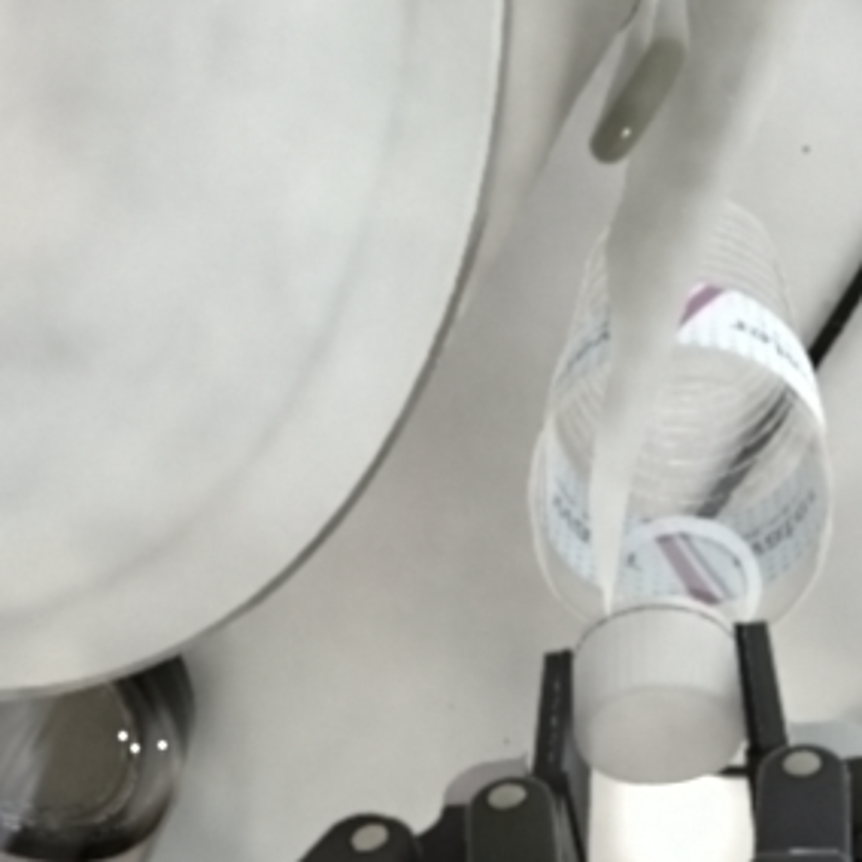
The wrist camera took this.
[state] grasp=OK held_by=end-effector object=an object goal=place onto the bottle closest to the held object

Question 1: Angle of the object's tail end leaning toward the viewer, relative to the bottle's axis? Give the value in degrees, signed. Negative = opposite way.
-11
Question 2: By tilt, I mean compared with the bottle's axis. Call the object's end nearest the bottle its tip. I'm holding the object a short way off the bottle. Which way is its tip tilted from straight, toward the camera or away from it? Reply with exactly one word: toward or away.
toward
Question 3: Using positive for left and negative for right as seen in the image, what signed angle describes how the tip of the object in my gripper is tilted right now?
3°
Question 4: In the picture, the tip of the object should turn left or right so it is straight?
right
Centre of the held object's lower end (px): [656, 654]
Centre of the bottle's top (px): [683, 642]
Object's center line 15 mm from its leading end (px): [660, 724]
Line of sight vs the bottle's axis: 36°
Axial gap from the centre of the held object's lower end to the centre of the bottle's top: 6 mm
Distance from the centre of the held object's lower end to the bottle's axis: 5 mm
